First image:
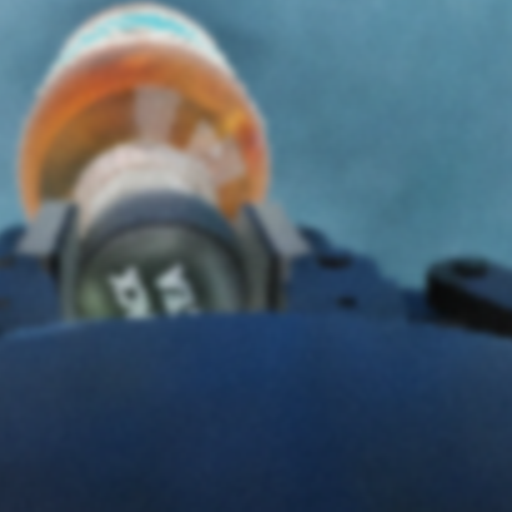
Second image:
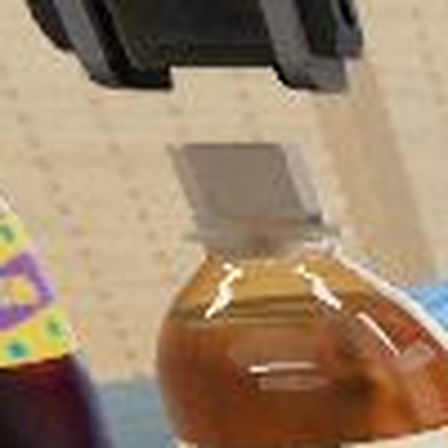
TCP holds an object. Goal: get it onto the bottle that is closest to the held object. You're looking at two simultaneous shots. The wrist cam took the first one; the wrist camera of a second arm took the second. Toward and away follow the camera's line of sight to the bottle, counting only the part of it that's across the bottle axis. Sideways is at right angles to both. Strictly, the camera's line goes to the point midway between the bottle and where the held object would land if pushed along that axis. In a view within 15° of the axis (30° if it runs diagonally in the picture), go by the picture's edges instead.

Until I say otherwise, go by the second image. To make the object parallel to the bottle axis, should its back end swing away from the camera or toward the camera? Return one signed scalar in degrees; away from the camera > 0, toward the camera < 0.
1

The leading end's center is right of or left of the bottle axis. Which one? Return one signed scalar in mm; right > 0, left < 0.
2.6

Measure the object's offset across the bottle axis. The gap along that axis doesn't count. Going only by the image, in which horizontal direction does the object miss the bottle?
Rightward

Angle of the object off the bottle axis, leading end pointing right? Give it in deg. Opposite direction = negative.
2
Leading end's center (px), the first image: (160, 264)
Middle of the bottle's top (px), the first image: (146, 242)
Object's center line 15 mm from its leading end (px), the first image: (161, 299)
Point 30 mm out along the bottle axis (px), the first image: (148, 304)
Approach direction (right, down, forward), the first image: [-0.03, -0.21, 0.98]
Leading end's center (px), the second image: (218, 66)
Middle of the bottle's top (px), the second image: (232, 144)
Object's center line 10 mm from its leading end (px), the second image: (196, 10)
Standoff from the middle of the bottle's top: 14.6 mm
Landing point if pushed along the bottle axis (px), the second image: (247, 144)
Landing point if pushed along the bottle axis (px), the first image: (158, 237)
